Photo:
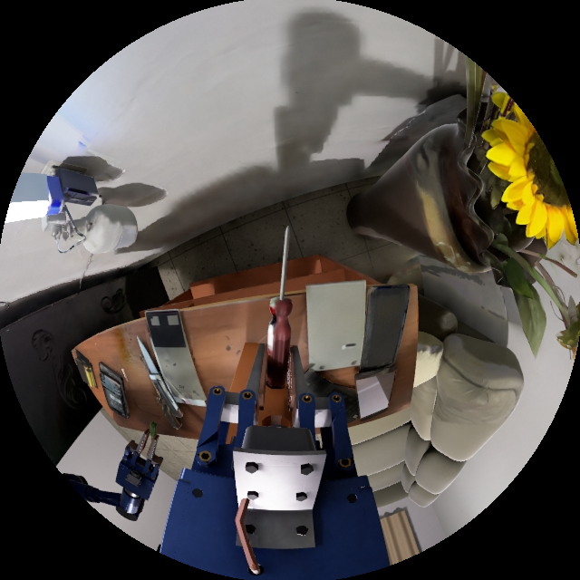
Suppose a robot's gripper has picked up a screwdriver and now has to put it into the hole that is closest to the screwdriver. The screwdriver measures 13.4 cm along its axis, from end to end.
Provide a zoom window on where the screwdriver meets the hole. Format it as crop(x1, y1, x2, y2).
crop(220, 300, 340, 420)
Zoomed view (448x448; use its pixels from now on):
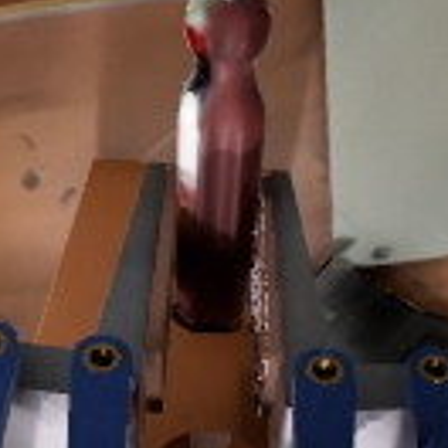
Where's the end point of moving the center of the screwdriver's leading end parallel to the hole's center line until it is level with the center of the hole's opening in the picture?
(210, 315)
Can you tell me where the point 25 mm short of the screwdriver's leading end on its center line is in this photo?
(216, 228)
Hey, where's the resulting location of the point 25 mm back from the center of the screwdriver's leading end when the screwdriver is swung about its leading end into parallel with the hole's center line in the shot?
(215, 221)
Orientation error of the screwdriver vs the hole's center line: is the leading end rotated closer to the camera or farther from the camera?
farther
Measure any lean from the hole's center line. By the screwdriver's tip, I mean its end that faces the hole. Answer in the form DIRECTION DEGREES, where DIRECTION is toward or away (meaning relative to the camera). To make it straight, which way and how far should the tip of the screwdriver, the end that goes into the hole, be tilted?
toward 6
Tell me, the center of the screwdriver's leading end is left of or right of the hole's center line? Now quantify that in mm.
0.4 mm left
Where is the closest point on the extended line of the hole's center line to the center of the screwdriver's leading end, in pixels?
(213, 291)
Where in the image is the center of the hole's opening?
(212, 305)
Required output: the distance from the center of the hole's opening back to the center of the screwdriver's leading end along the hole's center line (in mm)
4.6
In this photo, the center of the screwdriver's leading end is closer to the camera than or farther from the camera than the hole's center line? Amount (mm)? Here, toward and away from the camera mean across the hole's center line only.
4.1 mm closer
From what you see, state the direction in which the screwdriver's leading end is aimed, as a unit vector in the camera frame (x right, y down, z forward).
[-0.08, 0.93, 0.35]
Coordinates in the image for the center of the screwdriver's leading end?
(211, 302)
